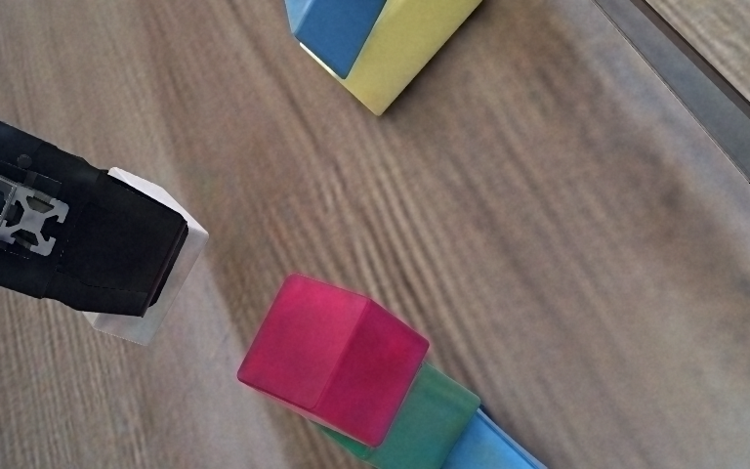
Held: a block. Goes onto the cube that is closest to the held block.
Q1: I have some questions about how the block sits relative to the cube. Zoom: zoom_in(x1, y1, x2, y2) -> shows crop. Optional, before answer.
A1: zoom_in(0, 59, 410, 469)
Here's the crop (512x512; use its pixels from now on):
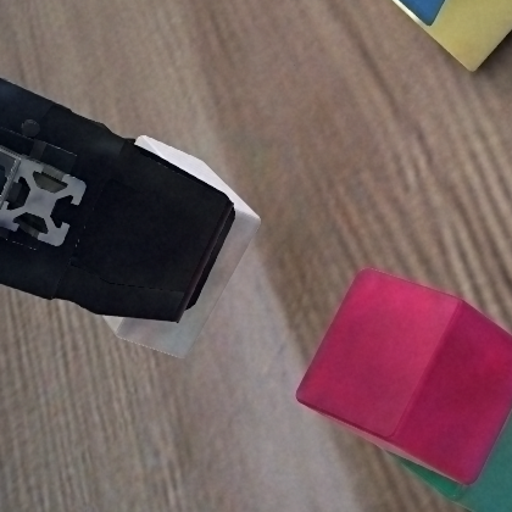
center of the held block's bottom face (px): (196, 257)
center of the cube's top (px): (372, 348)
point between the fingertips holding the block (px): (159, 235)
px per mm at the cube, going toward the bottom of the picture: 5.2
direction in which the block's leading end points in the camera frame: [0.72, 0.33, 0.61]
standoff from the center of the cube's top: 34.4 mm
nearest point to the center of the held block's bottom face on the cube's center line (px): (254, 278)
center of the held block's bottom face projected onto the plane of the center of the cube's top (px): (314, 326)
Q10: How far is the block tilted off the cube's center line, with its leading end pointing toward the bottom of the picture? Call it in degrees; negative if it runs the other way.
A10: -8.5
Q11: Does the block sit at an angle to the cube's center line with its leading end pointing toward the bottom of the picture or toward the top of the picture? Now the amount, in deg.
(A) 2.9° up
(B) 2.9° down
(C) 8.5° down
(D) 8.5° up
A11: D
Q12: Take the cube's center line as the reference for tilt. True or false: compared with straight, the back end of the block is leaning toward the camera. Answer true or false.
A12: false
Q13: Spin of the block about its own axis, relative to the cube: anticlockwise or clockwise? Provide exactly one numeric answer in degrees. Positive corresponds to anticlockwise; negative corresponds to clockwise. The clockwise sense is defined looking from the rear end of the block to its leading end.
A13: -14.6
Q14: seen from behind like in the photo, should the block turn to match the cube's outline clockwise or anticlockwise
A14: anticlockwise
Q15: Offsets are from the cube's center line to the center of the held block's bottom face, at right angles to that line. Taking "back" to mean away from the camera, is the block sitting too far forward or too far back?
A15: too far back
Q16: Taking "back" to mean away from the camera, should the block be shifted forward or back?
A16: forward
